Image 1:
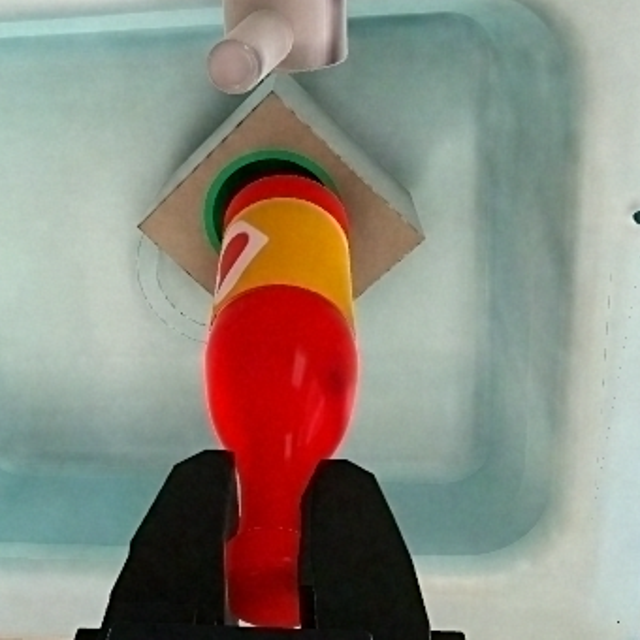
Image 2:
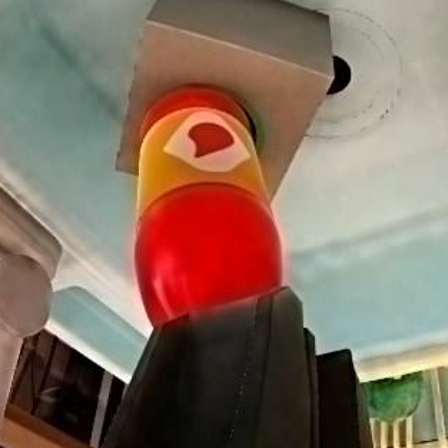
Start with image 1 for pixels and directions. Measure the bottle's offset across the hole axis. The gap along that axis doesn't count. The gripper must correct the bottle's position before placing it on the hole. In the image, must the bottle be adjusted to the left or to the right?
To the left
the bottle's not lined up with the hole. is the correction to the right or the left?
to the left
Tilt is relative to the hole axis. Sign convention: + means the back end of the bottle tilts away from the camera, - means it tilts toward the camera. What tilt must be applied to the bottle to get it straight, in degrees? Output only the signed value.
-14
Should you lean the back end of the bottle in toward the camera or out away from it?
toward
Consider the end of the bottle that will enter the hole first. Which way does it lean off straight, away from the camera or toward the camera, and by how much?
Toward the camera, 14°
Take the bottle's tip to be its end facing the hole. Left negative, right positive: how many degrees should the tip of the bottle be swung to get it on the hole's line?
3°
